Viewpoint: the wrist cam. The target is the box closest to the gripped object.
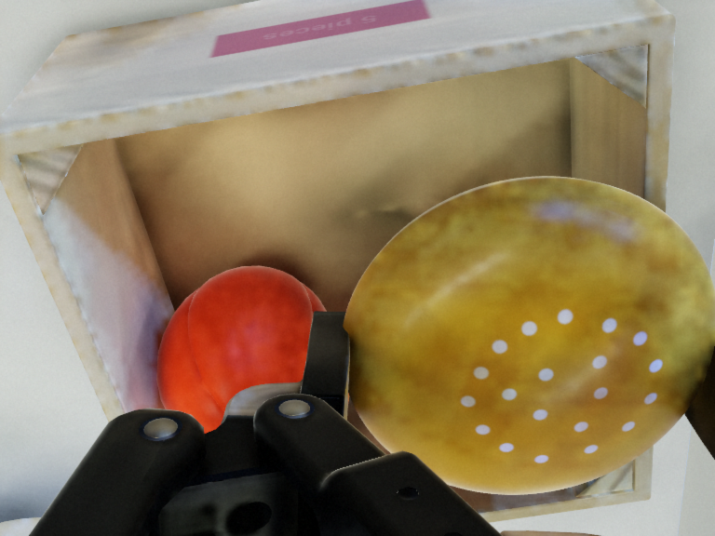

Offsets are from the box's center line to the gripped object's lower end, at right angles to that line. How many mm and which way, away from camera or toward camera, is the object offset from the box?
12 mm toward the camera.
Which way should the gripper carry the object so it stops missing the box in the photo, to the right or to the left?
It should carry it to the left.
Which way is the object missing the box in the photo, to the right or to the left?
It's missing it to the right.
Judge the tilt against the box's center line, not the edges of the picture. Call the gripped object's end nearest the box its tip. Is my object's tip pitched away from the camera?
Yes.
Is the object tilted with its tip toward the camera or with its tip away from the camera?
It's tilted 2° with its tip away from the camera.
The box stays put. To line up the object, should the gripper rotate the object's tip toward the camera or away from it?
Rotate the tip 2° toward the camera.
